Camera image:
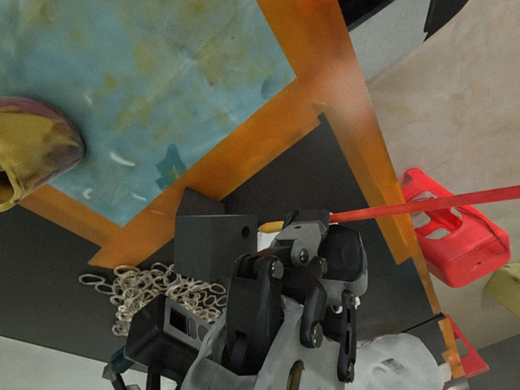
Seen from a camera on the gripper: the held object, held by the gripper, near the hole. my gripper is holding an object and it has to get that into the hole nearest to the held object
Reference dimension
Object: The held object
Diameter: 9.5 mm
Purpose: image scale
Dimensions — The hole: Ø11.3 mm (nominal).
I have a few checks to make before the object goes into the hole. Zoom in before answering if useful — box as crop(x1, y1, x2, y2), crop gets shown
crop(220, 160, 320, 260)
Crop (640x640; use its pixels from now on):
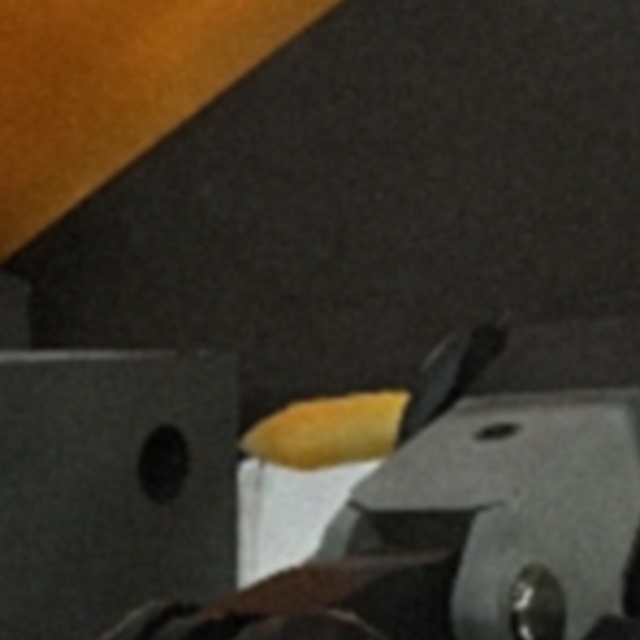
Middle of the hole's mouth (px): (164,465)
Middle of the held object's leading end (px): (238,446)
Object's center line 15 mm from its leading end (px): (324,433)
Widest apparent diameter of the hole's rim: 82 px
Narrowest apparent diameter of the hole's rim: 50 px
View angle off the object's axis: 52.5°
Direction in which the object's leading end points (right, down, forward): [-0.79, 0.21, 0.57]
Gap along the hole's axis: 5.9 mm

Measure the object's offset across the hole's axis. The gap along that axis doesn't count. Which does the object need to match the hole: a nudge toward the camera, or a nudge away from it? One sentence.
It needs a nudge toward the camera.

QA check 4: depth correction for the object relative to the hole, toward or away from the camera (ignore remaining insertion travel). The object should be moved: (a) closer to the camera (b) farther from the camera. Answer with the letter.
a

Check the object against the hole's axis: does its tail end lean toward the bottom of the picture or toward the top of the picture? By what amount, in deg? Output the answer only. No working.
8.9° up

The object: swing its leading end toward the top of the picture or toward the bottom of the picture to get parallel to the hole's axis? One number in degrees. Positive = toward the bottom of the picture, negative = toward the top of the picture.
-8.9

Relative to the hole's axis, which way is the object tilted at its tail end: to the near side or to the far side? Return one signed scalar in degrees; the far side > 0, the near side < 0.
-2.7

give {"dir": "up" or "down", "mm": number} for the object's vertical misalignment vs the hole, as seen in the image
{"dir": "up", "mm": 3.3}

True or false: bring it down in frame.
True
